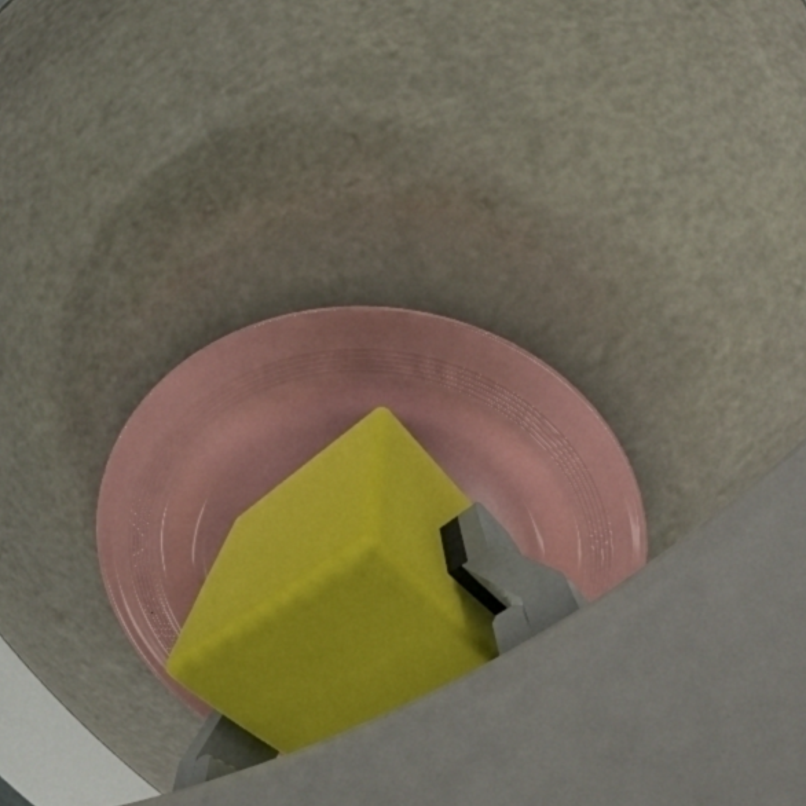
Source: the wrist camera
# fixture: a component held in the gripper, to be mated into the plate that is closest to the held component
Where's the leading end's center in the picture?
(372, 534)
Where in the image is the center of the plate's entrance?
(364, 608)
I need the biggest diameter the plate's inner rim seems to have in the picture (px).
538 px
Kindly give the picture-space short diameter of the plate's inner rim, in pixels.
447 px
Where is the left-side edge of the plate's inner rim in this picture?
(106, 564)
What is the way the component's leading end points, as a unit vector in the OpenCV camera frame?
[0.02, -0.36, 0.93]
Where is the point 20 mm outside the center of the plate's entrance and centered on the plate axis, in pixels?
(360, 647)
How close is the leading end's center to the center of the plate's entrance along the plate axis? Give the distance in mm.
7.4 mm
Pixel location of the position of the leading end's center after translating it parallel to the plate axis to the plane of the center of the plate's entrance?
(374, 522)
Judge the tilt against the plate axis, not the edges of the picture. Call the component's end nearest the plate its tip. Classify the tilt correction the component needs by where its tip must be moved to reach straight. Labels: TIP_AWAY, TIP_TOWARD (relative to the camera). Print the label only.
TIP_AWAY
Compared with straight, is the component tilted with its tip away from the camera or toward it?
It's tilted with its tip toward the camera.
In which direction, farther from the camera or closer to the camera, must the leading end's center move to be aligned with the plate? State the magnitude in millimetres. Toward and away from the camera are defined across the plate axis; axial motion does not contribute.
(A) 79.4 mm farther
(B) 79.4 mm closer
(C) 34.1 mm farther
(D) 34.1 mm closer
C
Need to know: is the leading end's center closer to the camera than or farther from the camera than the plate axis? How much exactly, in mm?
closer, 34.1 mm
